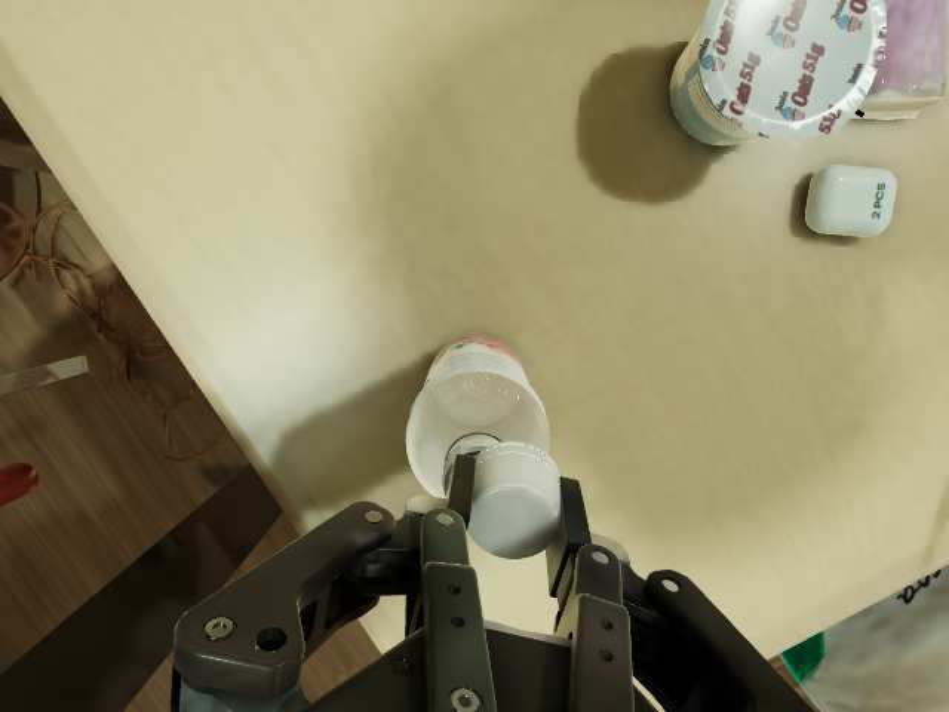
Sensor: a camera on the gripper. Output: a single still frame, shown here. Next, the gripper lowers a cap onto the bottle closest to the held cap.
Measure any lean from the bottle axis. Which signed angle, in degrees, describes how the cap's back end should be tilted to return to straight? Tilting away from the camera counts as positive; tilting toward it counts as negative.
-15°
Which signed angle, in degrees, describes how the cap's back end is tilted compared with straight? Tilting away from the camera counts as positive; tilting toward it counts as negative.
+15°
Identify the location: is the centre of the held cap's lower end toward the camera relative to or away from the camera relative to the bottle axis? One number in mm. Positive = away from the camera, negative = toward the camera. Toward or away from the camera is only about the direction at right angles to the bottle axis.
-2.2
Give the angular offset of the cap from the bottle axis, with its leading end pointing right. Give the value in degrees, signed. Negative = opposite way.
6
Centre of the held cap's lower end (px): (513, 480)
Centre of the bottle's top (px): (478, 484)
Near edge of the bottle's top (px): (475, 450)
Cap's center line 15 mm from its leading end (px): (512, 507)
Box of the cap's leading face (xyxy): [467, 440, 560, 517]
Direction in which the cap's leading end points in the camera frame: [0.08, -0.40, 0.91]
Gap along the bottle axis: 4.9 mm
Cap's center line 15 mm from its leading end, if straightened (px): (516, 496)
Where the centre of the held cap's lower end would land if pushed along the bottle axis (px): (512, 475)
